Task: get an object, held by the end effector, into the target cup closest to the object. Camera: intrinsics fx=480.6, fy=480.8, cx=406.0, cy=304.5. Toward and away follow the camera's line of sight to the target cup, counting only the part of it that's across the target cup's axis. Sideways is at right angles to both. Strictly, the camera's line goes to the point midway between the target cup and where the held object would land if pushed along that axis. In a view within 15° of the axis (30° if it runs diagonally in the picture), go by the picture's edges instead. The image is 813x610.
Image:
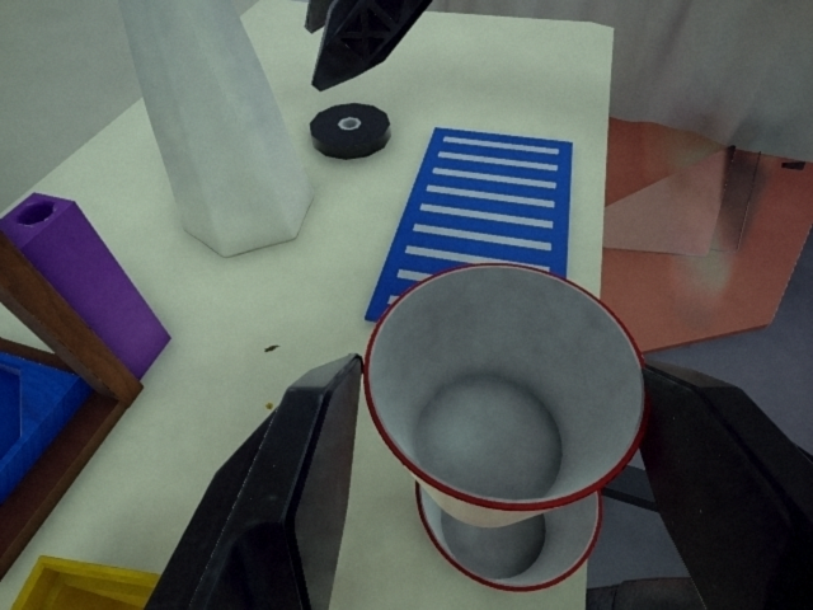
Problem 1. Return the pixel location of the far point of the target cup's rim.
[530, 413]
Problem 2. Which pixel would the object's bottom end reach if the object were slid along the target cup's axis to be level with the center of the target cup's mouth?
[479, 476]
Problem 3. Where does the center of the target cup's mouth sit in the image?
[507, 485]
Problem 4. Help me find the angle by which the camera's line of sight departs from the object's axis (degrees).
21°
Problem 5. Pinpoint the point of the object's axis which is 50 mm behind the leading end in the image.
[502, 363]
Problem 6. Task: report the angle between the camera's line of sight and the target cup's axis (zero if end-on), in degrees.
20°
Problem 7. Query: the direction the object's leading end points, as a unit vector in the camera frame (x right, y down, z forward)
[0.06, 0.62, 0.78]
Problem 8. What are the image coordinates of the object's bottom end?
[483, 459]
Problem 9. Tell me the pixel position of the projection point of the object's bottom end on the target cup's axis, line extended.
[514, 468]
